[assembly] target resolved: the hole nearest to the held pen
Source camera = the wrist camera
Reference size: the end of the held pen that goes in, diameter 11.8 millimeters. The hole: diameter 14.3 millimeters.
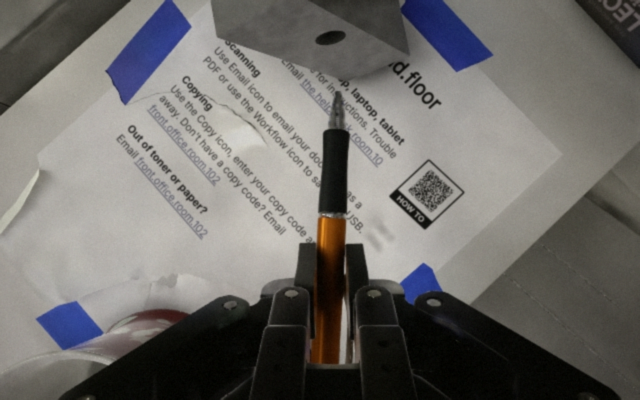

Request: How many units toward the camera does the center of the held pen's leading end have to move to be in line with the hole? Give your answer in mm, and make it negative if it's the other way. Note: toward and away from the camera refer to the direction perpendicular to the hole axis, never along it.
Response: -8.6

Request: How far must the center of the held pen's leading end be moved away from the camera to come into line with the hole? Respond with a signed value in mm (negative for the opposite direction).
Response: 8.6

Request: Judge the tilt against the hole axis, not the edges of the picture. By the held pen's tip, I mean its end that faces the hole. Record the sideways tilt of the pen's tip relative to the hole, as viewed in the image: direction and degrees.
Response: Right, 13.5°

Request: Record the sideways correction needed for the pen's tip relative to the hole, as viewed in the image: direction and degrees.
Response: Left, 13.5°

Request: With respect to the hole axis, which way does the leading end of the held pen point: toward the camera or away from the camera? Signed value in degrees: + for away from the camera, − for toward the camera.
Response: 3.6

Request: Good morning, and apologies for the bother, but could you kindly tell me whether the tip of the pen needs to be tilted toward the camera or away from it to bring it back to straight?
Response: Toward

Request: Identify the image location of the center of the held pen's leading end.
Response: (338, 91)

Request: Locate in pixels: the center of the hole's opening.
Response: (330, 38)

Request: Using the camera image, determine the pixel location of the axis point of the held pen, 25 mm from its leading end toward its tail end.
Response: (335, 148)

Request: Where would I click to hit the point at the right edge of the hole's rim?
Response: (345, 34)

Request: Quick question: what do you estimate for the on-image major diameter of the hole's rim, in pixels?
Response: 31 px

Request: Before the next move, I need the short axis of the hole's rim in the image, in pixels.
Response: 13 px

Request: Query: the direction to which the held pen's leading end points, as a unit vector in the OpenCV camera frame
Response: [0.05, -0.99, 0.12]

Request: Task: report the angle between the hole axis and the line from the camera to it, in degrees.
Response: 66.5 degrees

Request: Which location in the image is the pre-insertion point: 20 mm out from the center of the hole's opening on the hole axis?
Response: (338, 79)

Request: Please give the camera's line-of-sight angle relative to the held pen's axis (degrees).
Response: 69.8 degrees

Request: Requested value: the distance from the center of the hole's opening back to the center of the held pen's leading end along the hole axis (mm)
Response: 28.0 mm

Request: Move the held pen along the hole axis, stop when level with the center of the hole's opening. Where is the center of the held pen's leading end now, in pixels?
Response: (326, 30)

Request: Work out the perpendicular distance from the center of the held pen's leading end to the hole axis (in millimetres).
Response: 8.7 mm
